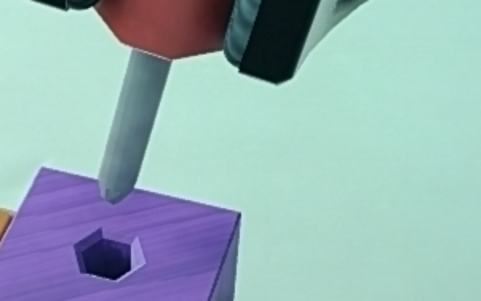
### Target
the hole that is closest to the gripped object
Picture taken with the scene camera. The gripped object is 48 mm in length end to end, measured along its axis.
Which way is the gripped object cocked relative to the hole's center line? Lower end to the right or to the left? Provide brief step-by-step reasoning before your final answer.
Lower end at (111, 198)
20 mm back along its center line: (152, 53)
If it were straight, that would be at (111, 52)
The difference has a component of 41.2 px to the right
At about 10.31 px/mm, that's 41.2 / 10.31 = 4.0 mm
Its rear end leans asin(4.0 / 20) = 12° that way, so its lower end points to the left
Final answer: left

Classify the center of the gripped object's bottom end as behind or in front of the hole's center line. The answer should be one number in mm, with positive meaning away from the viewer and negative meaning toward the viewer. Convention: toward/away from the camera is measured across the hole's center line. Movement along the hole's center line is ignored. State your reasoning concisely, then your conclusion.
Lower end at (111, 198), hole at (109, 254)
Gap along the axis ≈ 6.1 mm
Pushed straight in, it lands at (112, 237)
Its miss has a component of 16.9 px away from the viewer
Scale that way ≈ 6.71 px/mm
Offset = 16.9 / 6.71 = 2.5 mm
Final answer: 2.5

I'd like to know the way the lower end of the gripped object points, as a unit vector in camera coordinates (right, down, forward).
[-0.14, 0.75, 0.65]
